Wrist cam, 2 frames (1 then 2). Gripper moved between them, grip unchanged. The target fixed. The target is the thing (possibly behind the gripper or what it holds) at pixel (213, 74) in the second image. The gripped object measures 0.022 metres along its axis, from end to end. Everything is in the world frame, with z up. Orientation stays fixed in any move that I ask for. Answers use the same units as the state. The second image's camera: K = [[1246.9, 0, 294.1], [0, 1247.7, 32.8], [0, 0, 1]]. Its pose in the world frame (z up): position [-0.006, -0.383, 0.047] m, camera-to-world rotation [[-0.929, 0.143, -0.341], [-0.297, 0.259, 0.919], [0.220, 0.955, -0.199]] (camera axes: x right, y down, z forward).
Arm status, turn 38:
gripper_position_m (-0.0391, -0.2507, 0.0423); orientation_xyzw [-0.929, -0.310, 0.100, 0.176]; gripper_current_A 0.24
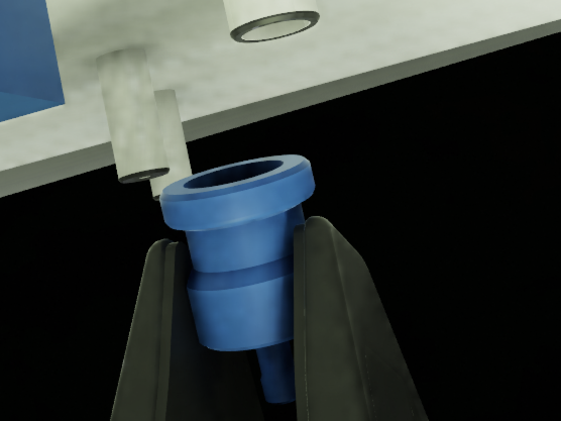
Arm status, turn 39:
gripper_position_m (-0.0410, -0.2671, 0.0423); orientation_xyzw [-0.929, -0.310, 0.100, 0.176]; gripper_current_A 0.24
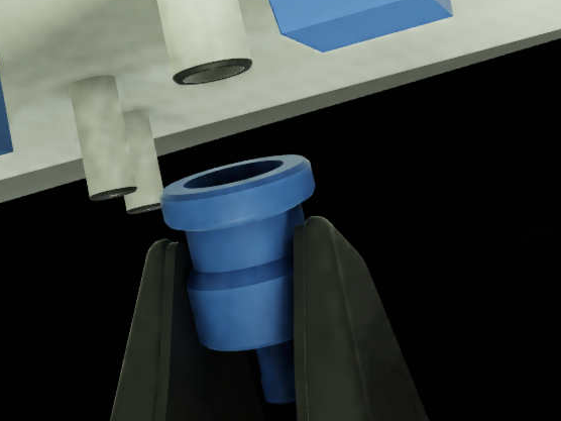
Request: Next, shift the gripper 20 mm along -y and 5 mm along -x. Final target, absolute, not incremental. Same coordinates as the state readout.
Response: (-0.0460, -0.2871, 0.0423)
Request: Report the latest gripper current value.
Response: 0.24 A
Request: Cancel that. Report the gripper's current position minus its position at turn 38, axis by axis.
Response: (-0.0019, -0.0164, 0.0000)
